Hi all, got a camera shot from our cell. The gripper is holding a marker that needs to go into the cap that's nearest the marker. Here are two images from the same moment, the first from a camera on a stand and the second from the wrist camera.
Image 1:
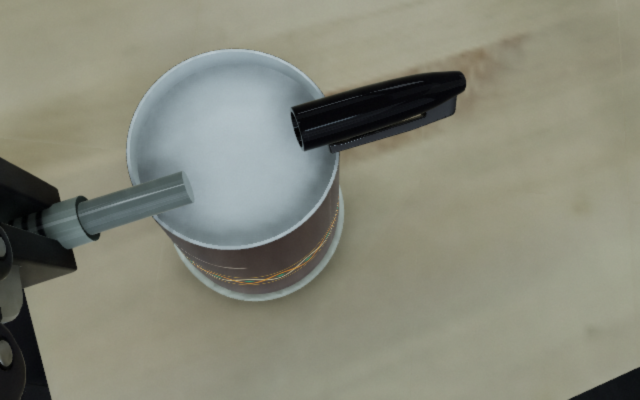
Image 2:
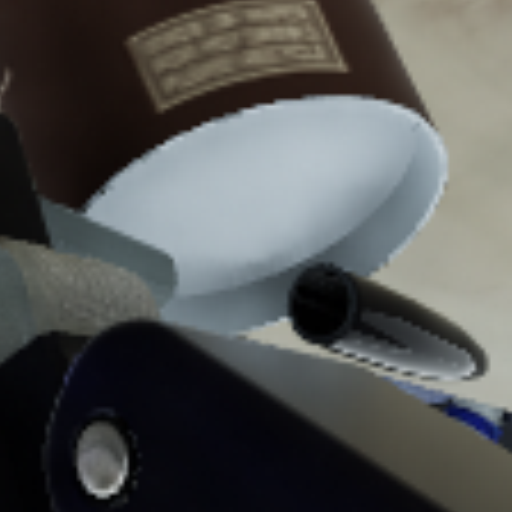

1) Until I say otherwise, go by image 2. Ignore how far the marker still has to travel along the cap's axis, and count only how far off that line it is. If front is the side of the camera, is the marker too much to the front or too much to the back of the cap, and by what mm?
Too much to the back, 4.1 mm.

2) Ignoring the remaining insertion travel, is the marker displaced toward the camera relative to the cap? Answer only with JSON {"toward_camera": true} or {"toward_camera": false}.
{"toward_camera": false}

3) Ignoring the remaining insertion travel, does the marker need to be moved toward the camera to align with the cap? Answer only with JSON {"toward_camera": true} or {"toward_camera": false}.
{"toward_camera": true}

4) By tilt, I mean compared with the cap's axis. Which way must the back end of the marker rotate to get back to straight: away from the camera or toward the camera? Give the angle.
Toward the camera, 2°

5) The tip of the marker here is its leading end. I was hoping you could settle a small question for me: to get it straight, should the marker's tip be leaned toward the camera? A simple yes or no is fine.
No

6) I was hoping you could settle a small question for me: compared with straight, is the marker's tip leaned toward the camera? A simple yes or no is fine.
Yes

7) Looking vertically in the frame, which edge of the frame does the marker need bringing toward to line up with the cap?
The top edge

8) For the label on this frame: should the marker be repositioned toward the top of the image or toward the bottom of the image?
Top
